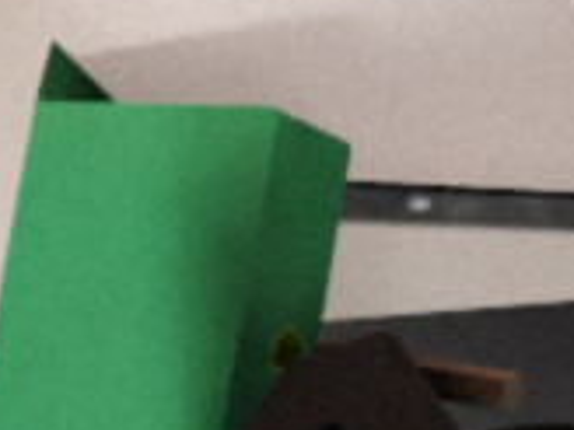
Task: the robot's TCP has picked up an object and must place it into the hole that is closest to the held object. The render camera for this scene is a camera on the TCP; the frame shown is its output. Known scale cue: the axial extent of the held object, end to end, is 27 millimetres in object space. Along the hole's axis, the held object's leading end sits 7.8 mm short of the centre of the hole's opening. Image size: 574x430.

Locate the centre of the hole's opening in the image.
(287, 352)
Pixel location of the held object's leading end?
(322, 359)
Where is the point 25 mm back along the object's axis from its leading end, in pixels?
(498, 390)
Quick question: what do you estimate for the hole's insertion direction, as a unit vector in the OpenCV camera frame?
[-0.81, -0.09, 0.58]
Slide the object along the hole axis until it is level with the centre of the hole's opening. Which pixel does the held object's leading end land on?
(269, 351)
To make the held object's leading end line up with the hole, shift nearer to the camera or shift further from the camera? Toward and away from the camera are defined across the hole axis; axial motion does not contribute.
further
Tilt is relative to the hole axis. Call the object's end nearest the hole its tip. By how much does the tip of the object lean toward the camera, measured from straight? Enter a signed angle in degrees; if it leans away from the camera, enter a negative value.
-7°
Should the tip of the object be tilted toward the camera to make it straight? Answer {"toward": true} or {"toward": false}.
{"toward": true}
